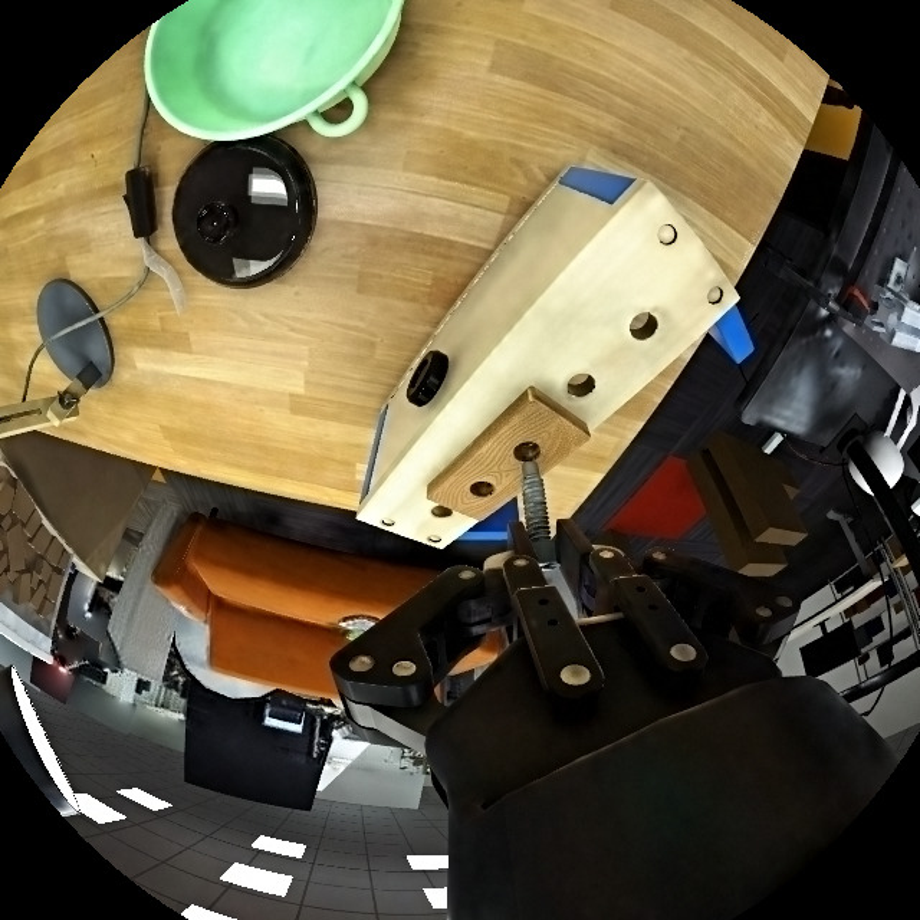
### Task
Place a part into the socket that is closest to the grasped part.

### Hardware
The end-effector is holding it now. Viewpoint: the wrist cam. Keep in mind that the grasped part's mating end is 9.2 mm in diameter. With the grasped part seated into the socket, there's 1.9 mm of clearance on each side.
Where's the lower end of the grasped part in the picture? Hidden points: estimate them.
[529, 464]
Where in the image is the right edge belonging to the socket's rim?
[540, 449]
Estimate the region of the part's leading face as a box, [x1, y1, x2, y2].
[521, 460, 537, 468]
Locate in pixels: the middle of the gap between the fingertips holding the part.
[538, 540]
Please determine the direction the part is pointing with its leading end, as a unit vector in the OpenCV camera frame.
[-0.03, -0.87, 0.50]
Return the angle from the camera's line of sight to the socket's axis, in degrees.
47
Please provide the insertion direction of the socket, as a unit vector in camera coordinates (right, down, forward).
[0.01, -0.73, 0.68]
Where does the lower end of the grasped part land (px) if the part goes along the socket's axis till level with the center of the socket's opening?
[529, 460]
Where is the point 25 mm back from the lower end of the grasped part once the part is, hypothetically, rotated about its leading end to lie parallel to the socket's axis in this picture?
[535, 505]
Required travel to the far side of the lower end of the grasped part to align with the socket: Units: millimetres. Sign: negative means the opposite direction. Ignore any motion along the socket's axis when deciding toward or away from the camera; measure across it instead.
-6.7
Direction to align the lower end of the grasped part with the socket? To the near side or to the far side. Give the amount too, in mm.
6.7 mm to the near side
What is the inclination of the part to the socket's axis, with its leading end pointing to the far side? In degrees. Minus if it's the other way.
-13
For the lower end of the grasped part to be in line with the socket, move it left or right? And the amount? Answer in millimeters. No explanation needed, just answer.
0.3 mm left
